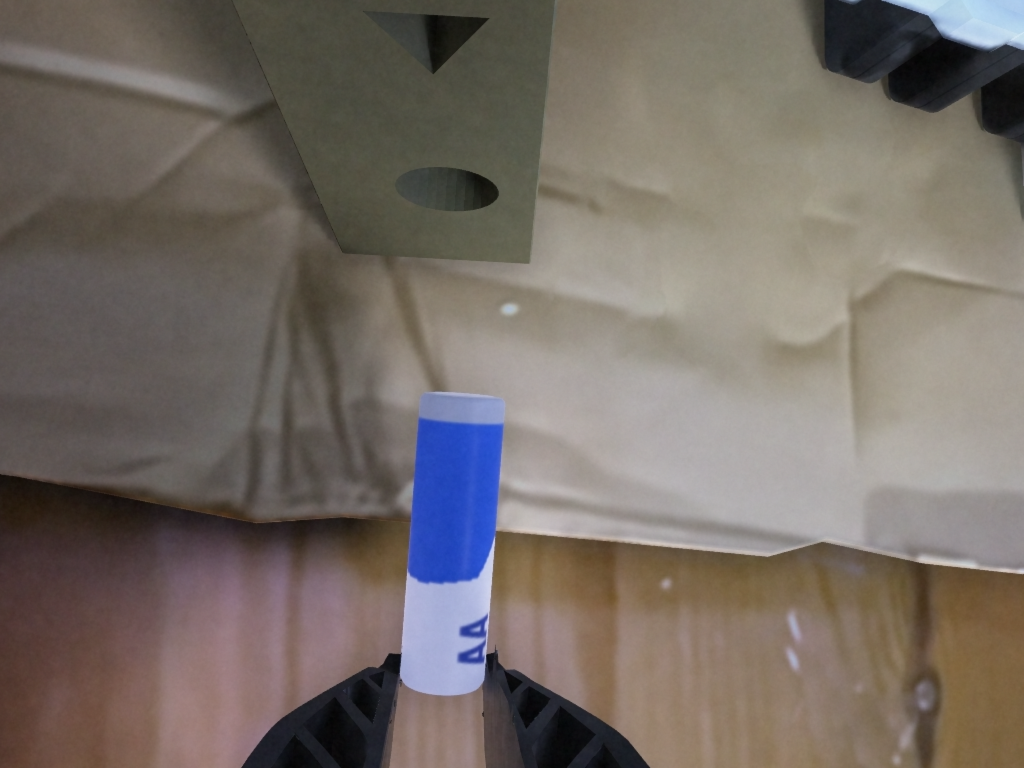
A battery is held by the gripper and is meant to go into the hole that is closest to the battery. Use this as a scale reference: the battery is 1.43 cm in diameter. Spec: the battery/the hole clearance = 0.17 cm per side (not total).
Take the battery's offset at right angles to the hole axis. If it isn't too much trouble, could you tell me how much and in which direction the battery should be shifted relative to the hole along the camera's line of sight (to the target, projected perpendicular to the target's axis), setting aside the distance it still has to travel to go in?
3.9 mm toward the camera
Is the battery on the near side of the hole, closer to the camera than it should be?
No
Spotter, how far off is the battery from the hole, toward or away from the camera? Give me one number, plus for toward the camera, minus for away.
-3.9 mm
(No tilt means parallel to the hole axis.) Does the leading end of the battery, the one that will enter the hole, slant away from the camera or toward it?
toward
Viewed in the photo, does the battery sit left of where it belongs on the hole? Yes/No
No
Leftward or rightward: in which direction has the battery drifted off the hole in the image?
Rightward
